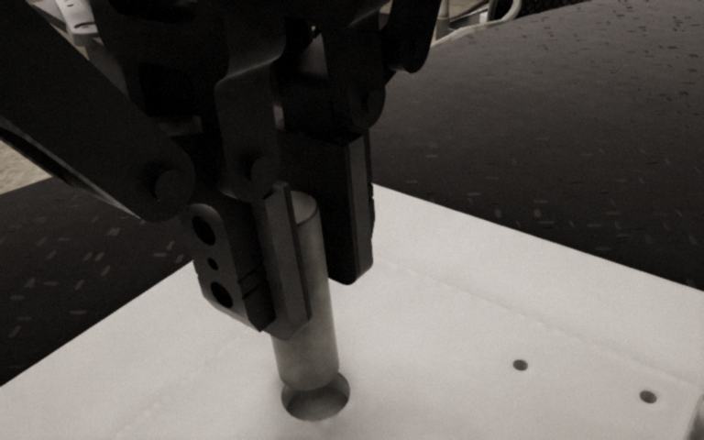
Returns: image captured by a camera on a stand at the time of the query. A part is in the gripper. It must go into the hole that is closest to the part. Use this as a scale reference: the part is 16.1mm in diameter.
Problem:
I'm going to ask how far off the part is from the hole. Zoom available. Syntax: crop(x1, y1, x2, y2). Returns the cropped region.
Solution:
crop(210, 260, 390, 440)
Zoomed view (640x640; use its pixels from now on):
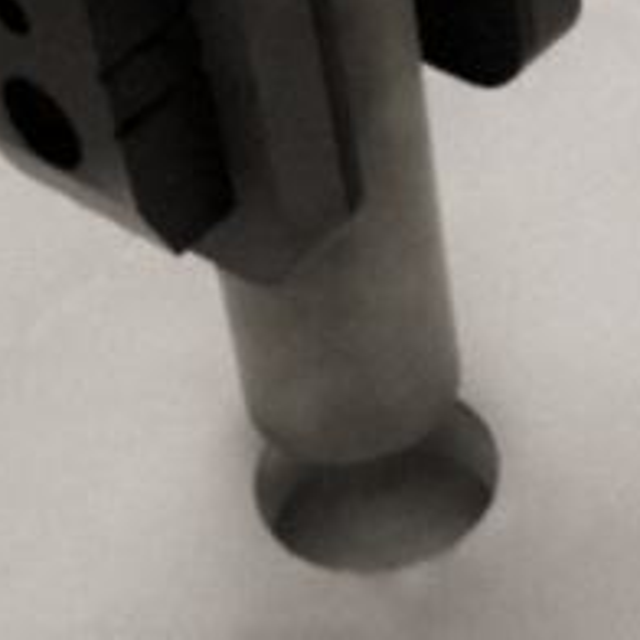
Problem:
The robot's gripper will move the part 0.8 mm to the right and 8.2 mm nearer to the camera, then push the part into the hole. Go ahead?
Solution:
Yes. It's already straight, so go ahead.
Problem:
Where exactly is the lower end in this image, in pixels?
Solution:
(353, 383)
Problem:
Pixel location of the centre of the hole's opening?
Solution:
(376, 471)
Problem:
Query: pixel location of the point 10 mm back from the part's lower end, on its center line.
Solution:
(336, 284)
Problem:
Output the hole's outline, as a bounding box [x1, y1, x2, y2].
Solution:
[256, 380, 498, 570]
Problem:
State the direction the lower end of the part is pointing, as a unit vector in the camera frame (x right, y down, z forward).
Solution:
[0.08, 0.83, 0.55]
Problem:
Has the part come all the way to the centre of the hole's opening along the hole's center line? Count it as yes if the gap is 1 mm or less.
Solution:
yes
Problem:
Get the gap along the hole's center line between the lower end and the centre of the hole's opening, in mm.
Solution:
0.6
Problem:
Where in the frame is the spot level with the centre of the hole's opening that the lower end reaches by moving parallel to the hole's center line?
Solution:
(354, 388)
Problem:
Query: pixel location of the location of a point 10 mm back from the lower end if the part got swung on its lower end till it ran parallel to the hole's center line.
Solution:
(339, 284)
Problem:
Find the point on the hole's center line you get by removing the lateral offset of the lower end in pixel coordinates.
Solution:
(376, 466)
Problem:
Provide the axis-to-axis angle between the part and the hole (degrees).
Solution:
1
